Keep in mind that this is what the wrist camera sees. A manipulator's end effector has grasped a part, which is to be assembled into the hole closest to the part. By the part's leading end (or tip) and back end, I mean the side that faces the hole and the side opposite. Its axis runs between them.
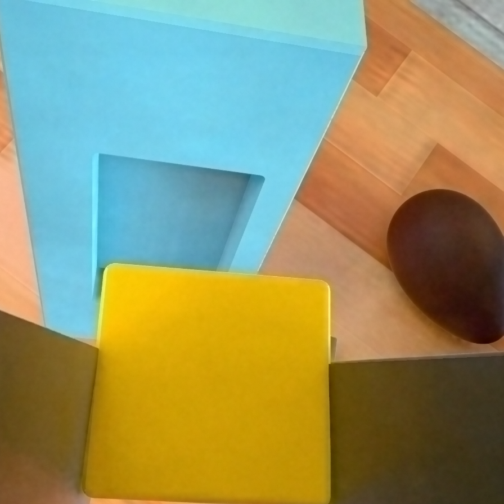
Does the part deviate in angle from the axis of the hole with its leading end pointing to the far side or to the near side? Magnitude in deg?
Near side, 10.4 deg

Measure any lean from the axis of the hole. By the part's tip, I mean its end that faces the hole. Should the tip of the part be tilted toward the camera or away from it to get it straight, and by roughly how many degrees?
Away from the camera, 10.4°

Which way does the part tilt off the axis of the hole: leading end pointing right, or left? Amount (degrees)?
Left, 0.3 deg

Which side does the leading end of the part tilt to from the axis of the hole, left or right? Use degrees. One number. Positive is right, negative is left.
-0.3

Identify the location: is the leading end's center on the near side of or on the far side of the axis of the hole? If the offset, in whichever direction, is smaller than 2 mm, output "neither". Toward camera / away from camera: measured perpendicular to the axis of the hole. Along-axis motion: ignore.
Near side

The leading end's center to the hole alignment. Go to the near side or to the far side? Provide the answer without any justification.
Far side

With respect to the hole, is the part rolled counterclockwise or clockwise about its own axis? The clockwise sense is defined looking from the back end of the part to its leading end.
Counterclockwise
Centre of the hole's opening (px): [163, 250]
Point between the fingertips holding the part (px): [192, 384]
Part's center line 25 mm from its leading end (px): [190, 477]
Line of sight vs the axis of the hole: 60.1 deg
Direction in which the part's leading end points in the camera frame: [0.05, -0.96, 0.29]
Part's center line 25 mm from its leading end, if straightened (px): [190, 474]
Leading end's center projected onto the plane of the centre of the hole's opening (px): [206, 187]
